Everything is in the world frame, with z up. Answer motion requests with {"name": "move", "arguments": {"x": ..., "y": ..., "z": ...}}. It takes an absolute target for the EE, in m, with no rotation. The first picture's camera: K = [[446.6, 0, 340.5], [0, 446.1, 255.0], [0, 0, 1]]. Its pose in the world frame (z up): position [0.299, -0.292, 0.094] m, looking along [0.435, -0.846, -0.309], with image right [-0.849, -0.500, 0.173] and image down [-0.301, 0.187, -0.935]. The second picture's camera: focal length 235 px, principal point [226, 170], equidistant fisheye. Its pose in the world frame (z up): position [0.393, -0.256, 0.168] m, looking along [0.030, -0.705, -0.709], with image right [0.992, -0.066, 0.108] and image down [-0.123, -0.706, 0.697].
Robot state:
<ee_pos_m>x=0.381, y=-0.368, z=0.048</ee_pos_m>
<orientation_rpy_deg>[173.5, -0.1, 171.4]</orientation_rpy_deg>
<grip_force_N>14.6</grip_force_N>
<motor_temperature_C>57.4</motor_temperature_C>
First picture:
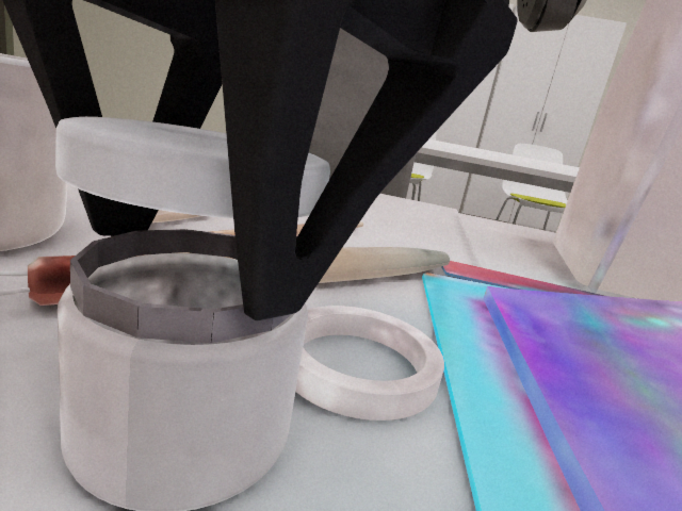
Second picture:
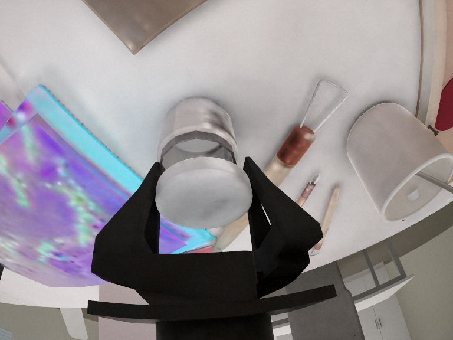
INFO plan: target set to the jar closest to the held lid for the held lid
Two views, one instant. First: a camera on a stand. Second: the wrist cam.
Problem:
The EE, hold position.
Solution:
{"name": "move", "arguments": {"x": 0.381, "y": -0.368, "z": 0.048}}
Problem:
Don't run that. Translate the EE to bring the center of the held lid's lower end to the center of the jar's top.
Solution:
{"name": "move", "arguments": {"x": 0.378, "y": -0.365, "z": 0.029}}
